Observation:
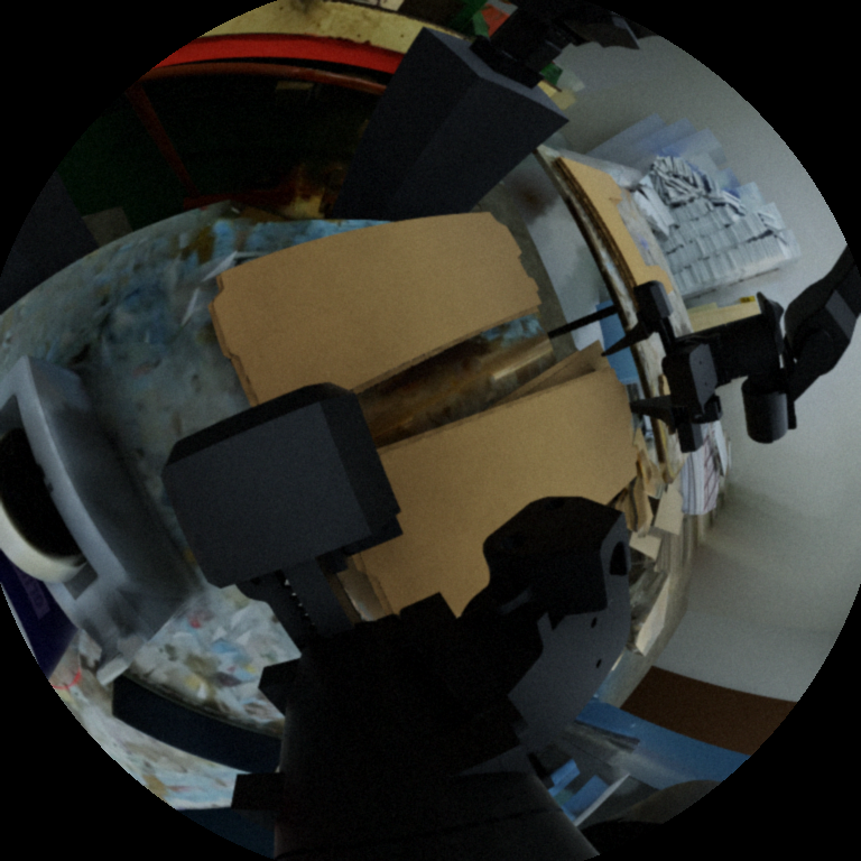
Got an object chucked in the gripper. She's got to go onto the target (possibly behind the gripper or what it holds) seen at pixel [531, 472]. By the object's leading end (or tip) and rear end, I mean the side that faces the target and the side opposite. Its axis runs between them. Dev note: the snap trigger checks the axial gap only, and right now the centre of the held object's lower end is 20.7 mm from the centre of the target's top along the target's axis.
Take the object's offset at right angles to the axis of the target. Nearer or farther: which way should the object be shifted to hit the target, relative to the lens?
Farther
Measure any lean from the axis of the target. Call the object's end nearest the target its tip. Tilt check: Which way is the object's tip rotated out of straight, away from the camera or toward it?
The tip is rotated 2° away from the camera.
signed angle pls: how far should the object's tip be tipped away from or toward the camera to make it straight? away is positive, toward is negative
-2°
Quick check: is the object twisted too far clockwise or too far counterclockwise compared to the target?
clockwise
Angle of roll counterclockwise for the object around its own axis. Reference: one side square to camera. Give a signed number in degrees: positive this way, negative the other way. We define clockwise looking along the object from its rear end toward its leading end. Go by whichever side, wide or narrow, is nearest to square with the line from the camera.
23
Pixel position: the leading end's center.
(540, 472)
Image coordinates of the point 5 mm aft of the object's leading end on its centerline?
(545, 472)
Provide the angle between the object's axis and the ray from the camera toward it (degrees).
45 degrees
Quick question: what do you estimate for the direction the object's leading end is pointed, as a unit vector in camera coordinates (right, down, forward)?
[-0.43, 0.08, 0.90]
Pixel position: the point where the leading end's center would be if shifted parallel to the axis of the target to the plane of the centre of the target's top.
(522, 471)
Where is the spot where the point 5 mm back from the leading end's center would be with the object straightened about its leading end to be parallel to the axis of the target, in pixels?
(545, 472)
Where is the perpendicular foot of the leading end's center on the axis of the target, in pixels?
(549, 472)
